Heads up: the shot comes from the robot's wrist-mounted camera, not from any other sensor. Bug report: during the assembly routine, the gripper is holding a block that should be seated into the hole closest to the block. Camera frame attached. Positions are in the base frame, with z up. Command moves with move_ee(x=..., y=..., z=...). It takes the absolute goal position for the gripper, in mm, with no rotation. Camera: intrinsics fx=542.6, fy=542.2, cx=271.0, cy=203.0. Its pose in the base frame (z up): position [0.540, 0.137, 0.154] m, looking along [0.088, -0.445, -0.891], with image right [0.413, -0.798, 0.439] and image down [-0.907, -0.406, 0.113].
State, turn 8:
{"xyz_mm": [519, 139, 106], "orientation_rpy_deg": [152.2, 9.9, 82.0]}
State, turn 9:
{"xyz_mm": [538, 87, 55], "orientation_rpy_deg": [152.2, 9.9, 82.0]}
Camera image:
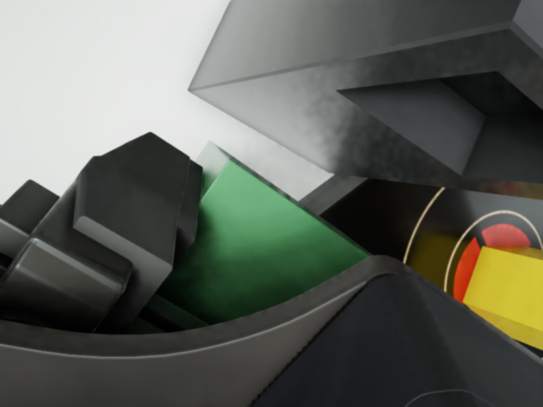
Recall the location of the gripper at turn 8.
[519, 139, 106]
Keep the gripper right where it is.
move_ee(x=538, y=87, z=55)
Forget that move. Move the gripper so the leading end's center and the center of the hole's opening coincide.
move_ee(x=562, y=67, z=71)
